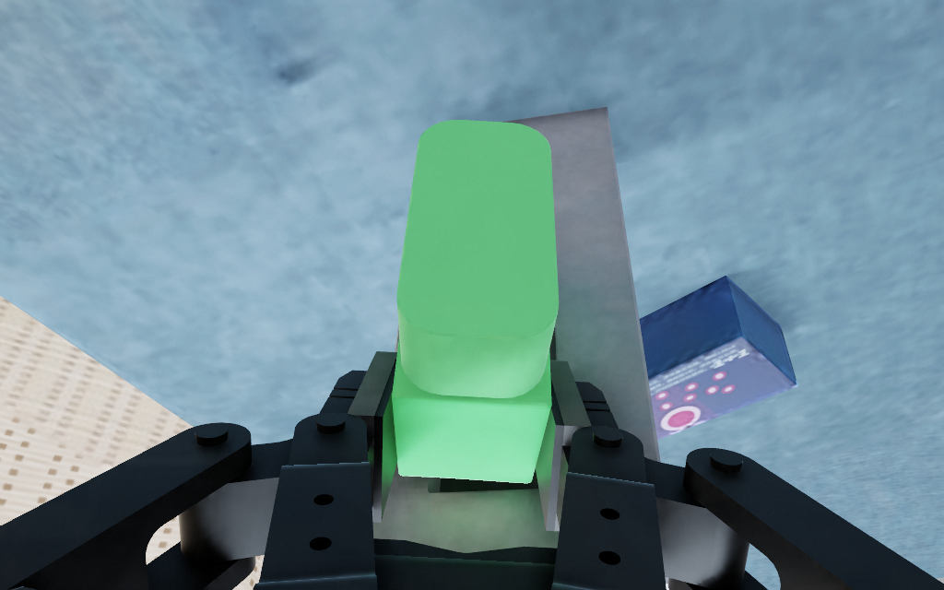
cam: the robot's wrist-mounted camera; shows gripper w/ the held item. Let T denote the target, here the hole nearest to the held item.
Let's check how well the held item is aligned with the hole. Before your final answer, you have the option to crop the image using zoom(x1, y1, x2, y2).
zoom(200, 70, 720, 590)
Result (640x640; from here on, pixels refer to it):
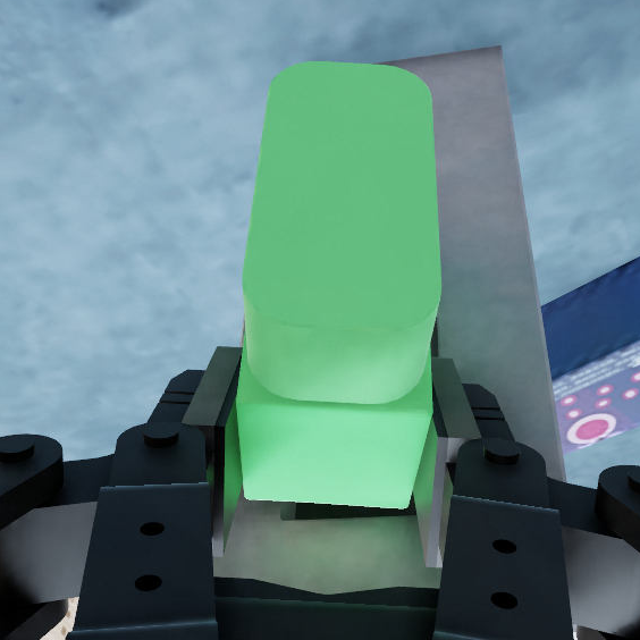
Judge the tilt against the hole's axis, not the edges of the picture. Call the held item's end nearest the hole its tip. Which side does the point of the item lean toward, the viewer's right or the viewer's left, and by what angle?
The viewer's left, 13°
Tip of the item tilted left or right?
Left
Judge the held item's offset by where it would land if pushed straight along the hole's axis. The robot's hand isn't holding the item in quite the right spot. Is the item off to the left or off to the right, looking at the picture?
It's off to the left.
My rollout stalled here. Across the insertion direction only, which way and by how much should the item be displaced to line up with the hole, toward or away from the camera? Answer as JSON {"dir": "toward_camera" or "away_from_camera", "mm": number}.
{"dir": "toward_camera", "mm": 2}
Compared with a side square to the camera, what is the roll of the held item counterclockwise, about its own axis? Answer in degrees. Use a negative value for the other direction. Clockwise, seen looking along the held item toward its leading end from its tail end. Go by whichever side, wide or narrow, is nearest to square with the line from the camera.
2
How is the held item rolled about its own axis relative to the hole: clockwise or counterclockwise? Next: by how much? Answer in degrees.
0°
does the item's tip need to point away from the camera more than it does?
no
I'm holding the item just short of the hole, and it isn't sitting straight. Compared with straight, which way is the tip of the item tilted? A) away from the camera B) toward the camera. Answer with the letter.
A
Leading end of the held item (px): (333, 366)
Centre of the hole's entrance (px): (364, 377)
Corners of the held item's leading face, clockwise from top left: (272, 250), (405, 258), (409, 511), (243, 501)
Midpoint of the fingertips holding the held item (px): (331, 413)
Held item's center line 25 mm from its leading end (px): (339, 293)
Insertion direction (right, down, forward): [0.20, 0.64, 0.74]
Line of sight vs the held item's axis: 33°
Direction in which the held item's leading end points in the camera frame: [-0.05, 0.63, 0.77]
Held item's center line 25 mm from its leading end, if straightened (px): (307, 292)
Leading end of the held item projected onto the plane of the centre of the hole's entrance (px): (338, 378)
